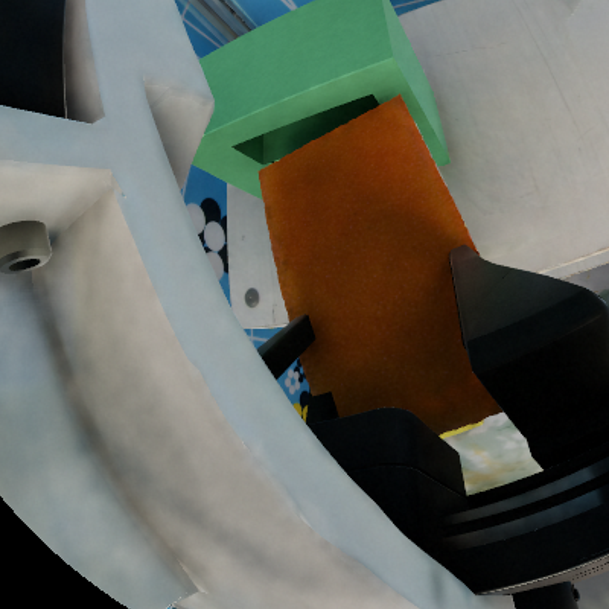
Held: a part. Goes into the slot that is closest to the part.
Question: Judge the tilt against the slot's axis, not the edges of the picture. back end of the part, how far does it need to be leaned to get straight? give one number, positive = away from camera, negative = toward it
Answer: +6°
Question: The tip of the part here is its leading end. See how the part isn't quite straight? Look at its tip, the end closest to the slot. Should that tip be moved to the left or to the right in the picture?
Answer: Right
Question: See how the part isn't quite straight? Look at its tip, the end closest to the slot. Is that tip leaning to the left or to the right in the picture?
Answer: Left
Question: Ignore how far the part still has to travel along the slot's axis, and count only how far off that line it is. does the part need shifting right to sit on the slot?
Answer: no
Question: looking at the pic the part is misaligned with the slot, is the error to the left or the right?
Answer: to the right
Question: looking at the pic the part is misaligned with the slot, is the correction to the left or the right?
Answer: to the left
